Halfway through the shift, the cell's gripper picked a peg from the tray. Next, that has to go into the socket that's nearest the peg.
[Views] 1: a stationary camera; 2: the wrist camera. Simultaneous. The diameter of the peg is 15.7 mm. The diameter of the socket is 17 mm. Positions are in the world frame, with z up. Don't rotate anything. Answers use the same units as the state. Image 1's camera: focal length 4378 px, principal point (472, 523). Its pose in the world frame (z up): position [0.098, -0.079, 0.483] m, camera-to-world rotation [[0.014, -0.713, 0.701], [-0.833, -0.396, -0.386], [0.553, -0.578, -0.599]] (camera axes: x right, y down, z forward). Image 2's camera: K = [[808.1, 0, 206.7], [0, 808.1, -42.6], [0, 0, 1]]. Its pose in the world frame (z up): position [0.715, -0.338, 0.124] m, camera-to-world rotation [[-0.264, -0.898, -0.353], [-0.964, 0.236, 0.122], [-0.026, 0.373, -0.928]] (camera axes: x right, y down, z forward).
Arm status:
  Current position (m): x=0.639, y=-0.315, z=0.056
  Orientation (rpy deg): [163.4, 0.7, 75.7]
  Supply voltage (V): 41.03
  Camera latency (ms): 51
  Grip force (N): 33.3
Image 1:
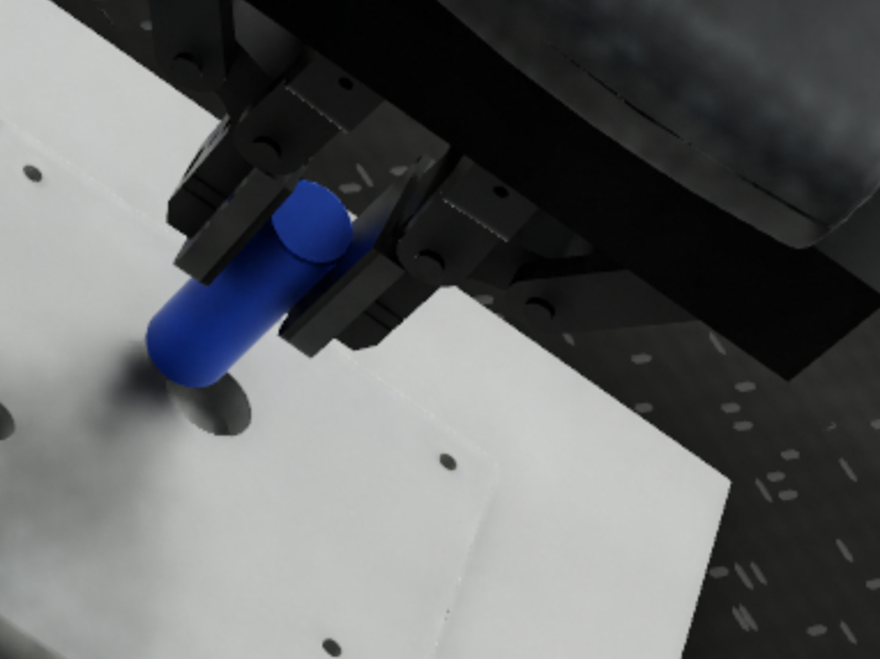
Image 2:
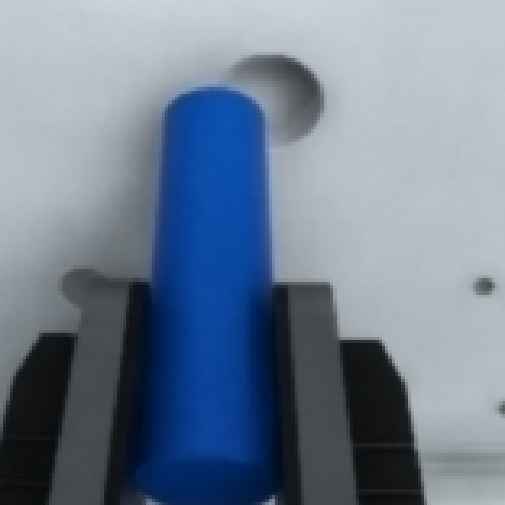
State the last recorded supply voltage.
41.03 V
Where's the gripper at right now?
x=0.639, y=-0.315, z=0.056
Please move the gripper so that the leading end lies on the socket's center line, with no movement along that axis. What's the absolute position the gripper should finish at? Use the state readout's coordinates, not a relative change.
x=0.636, y=-0.323, z=0.056
